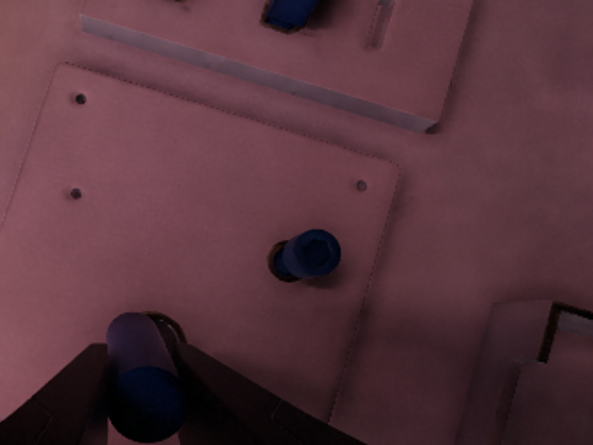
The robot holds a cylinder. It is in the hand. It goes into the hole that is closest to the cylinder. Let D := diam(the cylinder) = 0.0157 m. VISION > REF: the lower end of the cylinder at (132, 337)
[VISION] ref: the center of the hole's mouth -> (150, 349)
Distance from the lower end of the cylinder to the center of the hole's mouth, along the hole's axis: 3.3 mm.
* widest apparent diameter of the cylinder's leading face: 53 px
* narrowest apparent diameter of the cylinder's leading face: 51 px
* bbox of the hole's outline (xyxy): [119, 318, 181, 380]
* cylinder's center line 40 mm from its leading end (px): (143, 388)
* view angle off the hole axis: 6.6°
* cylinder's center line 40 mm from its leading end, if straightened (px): (143, 345)
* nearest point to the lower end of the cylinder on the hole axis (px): (151, 349)
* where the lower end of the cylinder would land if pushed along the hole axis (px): (131, 337)
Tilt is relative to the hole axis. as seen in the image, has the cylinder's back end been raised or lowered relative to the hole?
it's been lowered.
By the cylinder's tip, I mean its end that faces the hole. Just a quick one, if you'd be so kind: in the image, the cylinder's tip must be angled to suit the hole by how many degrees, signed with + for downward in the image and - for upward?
+13.0°
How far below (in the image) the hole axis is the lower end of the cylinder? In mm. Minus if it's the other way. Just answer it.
-3.6
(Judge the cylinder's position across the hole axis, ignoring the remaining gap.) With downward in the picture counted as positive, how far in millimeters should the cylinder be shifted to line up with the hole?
+3.6 mm
